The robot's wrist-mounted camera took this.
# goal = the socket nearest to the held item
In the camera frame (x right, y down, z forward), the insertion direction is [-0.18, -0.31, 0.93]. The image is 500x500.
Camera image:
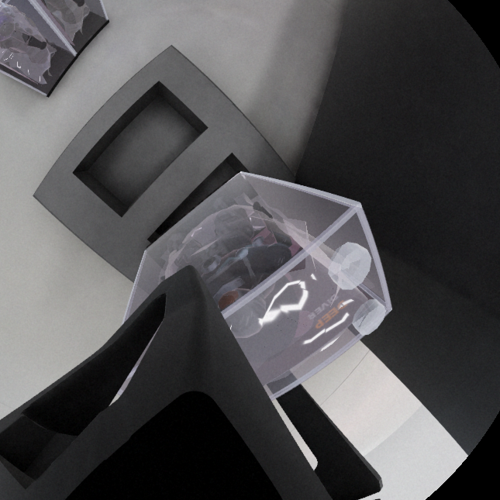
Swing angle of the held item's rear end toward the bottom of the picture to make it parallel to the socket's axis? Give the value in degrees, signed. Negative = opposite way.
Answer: -0.8
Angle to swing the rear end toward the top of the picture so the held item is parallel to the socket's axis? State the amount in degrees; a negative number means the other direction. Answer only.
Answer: 0.8
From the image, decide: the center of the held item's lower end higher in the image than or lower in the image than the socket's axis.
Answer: Lower
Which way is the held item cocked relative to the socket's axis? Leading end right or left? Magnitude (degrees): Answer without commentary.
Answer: 4.2 deg right
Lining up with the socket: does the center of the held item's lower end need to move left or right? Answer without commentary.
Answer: Right
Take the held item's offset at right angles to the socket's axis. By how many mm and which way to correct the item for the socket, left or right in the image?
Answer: 2.4 mm right
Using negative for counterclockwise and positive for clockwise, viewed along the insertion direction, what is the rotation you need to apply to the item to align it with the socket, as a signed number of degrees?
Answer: -5.6°
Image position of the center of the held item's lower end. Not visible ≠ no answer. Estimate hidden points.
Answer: [211, 233]
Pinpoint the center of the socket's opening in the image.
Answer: [212, 218]
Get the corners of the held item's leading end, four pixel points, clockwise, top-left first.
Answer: [145, 247], [238, 170], [274, 220], [187, 289]
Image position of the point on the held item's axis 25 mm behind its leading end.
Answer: [217, 246]
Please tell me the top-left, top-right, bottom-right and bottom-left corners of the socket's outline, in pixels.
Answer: [232, 152], [273, 199], [194, 278], [146, 239]
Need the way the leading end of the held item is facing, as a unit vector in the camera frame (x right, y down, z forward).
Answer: [-0.11, -0.33, 0.94]
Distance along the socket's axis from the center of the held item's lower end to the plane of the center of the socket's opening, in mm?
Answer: 8.3 mm
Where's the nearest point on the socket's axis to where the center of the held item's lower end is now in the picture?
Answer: [214, 221]
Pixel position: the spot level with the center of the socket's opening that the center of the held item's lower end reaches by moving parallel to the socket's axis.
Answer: [209, 230]
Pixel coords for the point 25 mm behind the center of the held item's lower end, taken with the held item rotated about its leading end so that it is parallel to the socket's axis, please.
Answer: [220, 245]
